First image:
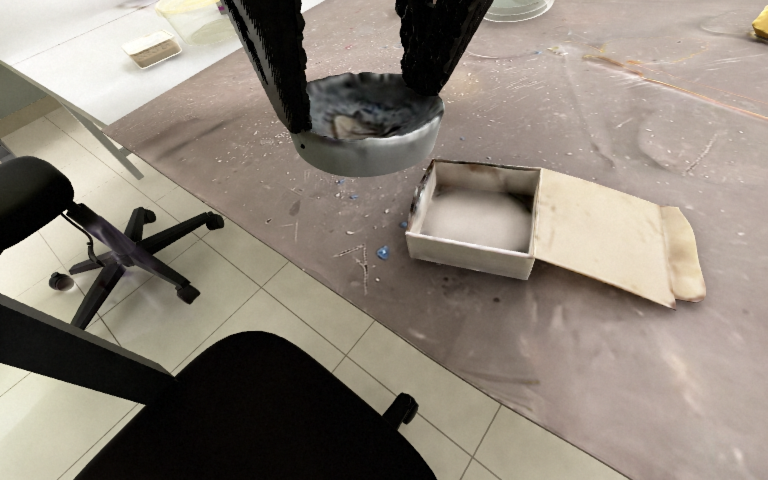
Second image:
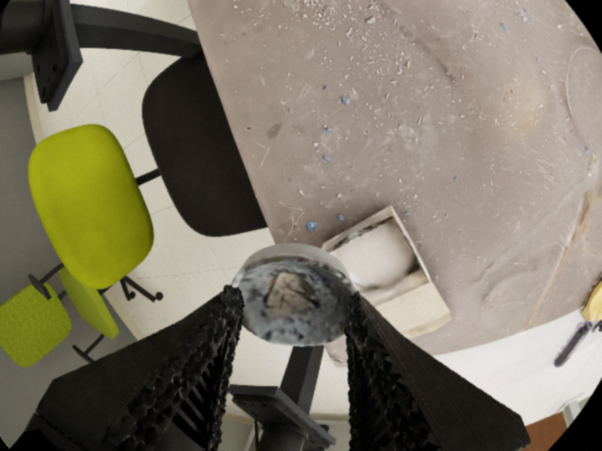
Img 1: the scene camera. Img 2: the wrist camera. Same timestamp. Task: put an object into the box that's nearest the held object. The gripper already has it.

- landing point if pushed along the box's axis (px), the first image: (384, 222)
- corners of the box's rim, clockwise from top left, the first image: (434, 159), (542, 169), (533, 254), (406, 233)
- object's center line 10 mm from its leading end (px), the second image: (292, 305)
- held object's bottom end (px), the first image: (364, 139)
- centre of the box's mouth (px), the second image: (376, 271)
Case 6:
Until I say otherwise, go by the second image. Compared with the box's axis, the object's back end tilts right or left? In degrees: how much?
right, 11°
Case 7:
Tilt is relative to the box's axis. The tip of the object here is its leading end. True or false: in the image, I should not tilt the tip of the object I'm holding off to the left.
True
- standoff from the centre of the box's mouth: 45 mm
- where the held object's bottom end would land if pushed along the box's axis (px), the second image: (313, 239)
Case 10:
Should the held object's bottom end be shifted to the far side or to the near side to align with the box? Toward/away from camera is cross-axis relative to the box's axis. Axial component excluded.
far side
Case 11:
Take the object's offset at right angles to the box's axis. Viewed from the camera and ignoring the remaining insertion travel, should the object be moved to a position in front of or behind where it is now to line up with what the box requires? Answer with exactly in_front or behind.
behind
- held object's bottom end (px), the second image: (294, 289)
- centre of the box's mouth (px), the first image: (476, 200)
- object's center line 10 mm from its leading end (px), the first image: (362, 111)
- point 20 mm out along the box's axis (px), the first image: (479, 166)
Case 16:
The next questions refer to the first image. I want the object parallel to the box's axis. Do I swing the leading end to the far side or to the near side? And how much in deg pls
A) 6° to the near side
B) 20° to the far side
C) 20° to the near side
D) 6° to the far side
D
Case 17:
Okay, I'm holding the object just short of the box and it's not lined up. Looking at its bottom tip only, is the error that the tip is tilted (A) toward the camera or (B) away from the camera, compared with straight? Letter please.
A
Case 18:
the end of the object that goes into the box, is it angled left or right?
left
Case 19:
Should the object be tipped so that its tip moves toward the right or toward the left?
Its tip should move toward the right.
